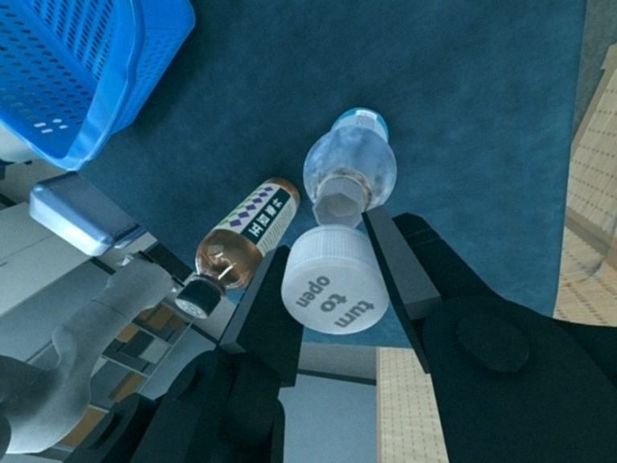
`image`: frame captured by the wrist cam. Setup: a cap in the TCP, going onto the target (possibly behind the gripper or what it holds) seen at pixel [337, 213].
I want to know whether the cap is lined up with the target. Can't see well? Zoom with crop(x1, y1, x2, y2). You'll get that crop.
crop(190, 130, 400, 340)
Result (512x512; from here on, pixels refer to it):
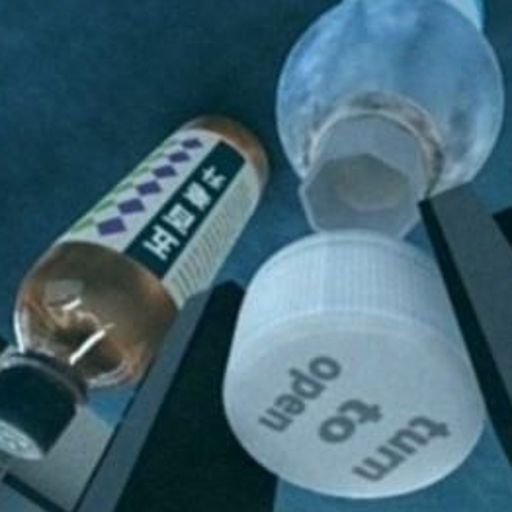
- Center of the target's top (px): (358, 204)
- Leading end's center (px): (350, 325)
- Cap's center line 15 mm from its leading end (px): (348, 408)
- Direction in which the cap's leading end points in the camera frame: [0.13, -0.48, 0.87]
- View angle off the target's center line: 34°
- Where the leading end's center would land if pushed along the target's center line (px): (378, 198)
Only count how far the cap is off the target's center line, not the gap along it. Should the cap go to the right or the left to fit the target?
It should go to the left.
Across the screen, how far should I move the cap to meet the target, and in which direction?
3.6 mm to the left
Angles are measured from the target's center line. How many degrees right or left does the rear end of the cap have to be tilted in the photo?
7° left.
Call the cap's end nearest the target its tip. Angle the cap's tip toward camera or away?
toward
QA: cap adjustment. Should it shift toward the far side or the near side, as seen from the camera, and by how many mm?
Far side, 2.4 mm
